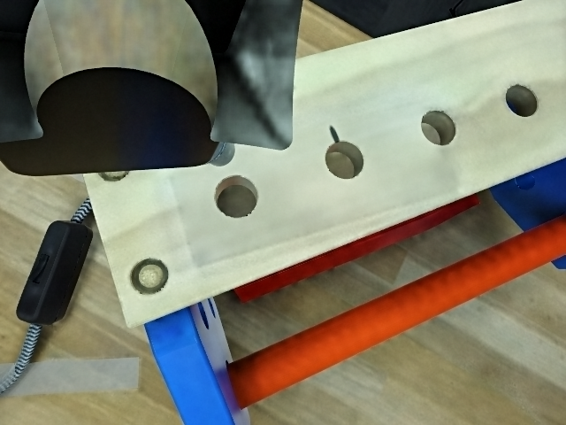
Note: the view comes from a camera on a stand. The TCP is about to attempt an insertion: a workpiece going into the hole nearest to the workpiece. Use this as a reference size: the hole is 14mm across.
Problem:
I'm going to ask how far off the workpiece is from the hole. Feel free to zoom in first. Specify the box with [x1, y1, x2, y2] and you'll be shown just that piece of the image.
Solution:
[150, 120, 290, 260]
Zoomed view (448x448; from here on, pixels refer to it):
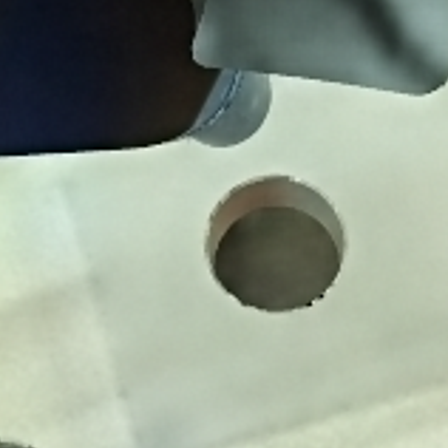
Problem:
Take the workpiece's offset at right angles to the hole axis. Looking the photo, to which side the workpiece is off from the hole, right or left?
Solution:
Left
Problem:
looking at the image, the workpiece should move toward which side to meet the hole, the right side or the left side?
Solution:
the right side
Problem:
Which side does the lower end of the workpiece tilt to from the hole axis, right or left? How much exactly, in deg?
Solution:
Right, 25°
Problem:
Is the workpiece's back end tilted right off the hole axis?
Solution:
No
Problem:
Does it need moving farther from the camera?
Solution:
No.
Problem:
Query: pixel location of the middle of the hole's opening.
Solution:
[276, 243]
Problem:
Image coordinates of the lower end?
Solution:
[229, 101]
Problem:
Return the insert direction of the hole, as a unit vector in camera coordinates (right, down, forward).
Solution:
[-0.13, 0.20, 0.97]
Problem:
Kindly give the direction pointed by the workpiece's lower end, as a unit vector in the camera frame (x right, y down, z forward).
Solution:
[0.29, 0.12, 0.95]
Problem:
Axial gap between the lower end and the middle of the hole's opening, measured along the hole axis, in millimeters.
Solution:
Hard to tell from nearly end-on: probably 28 to 40 mm. A side view would settle it.
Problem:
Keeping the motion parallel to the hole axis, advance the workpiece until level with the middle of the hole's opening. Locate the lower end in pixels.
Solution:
[244, 214]
